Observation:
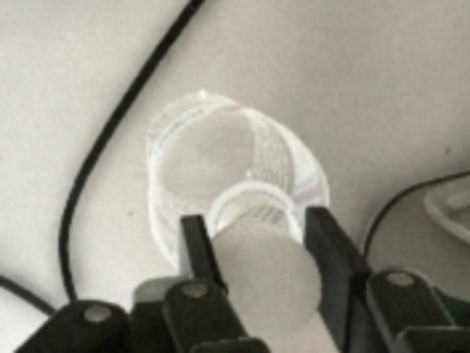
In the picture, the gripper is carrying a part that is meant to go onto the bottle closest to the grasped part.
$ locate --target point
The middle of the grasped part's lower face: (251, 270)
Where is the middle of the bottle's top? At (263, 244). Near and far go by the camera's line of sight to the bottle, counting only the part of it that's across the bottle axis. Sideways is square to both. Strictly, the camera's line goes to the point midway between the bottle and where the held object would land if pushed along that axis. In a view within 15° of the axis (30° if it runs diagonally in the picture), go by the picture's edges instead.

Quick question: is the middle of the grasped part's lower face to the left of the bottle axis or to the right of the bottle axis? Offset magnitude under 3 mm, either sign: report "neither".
Left
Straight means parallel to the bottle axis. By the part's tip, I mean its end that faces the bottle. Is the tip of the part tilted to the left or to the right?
The tip is tilted to the left.
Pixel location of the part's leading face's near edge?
(225, 226)
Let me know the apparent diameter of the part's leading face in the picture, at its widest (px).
106
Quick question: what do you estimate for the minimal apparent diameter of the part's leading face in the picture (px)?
102
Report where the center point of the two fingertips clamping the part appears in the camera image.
(251, 246)
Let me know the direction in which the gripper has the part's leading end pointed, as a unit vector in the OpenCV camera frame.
[-0.10, -0.07, 0.99]
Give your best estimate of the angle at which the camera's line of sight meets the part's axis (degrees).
19
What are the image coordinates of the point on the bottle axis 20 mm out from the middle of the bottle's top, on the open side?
(278, 267)
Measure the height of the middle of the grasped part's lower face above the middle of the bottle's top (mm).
12
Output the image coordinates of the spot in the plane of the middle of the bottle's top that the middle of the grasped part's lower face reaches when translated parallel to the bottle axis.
(244, 256)
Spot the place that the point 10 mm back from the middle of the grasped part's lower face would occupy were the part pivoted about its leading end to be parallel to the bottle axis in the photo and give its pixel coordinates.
(258, 284)
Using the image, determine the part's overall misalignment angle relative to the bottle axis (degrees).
4
